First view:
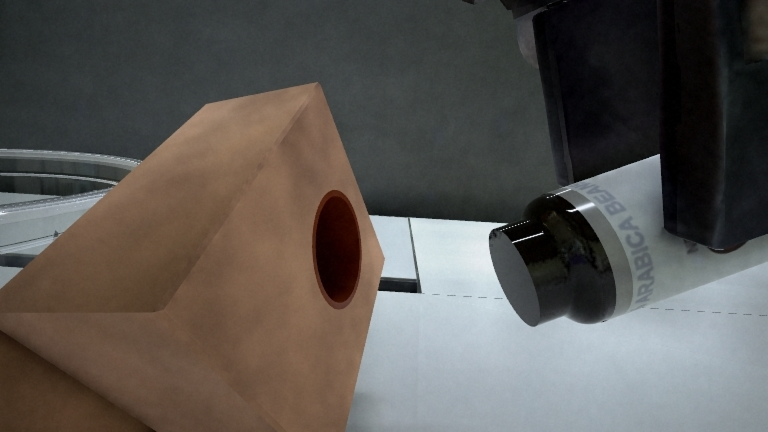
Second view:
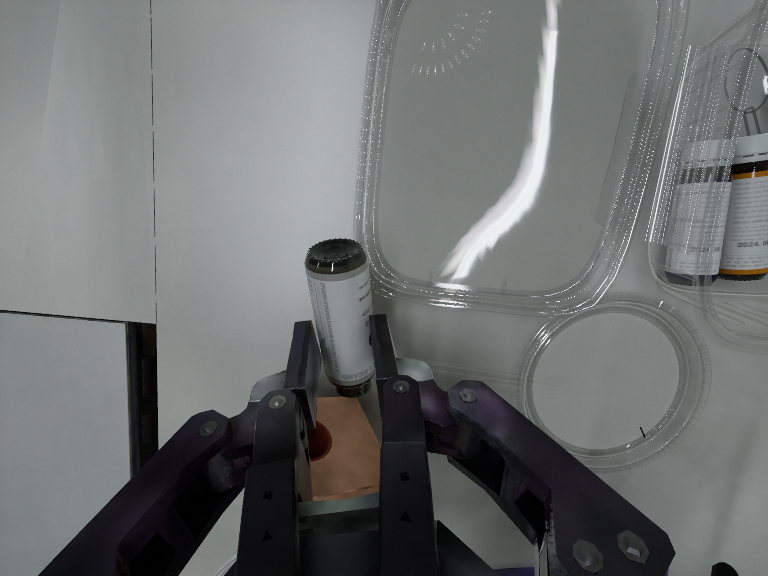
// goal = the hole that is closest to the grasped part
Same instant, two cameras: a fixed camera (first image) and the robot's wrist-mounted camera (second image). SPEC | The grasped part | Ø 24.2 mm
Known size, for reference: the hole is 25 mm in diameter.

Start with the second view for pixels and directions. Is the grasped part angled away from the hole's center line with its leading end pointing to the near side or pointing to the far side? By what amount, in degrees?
far side, 12°
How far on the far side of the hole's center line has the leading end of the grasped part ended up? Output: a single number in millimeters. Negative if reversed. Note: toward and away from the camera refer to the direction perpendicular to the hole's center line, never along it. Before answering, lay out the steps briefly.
The second view: leading end at x=353, y=382, hole at x=305, y=437
The first view: leading end at x=511, y=276, hole at x=340, y=248
Let g be the gap along the axis, d the offset away from the second view's camera, and s the offset to the right in the second view
s ≈ 12.4 mm
In the second view it looks 29.2 mm out along the axis: 0.7 g + 0.71 d - 0.03 s = 29.2
In the first view it looks 6.7 mm across the axis (down is positive): 0.98 d + 0.21 s = 6.7
Solving: g = 38.0 mm, d = 4.2 mm
Answer: +4.2
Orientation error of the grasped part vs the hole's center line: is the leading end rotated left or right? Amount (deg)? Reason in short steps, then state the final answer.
Leading end at x=353, y=382
50 mm back along its center line: x=341, y=294
If it were straight, that would be at x=390, y=291
The difference has a component of 44.5 px left
At about 2.42 px/mm, that's 44.5 / 2.42 = 18.4 mm
Its rear end leans asin(18.4 / 50) = 22° that way, so its leading end points right
Answer: right, 22°
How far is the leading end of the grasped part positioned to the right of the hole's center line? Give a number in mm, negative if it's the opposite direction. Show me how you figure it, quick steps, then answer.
Leading end at x=353, y=382, hole at x=305, y=437
Gap along the axis ≈ 38.1 mm
Pushed straight in, it lands at x=330, y=440
Its miss has a component of 24.5 px right
Scale that way ≈ 1.98 px/mm
Offset = 24.5 / 1.98 = 12.4 mm
Answer: +12.4
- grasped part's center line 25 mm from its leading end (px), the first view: x=638, y=231
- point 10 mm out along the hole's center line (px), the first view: x=380, y=246
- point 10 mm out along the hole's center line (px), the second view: x=310, y=423
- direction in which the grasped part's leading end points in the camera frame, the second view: [0.06, 0.85, 0.53]
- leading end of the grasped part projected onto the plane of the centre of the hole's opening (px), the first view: x=319, y=282
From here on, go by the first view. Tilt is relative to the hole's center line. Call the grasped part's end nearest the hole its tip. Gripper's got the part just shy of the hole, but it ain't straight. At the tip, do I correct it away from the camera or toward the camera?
Away
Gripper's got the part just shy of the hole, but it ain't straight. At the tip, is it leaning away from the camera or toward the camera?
Toward
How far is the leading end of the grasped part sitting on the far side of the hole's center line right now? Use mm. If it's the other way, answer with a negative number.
-11.0
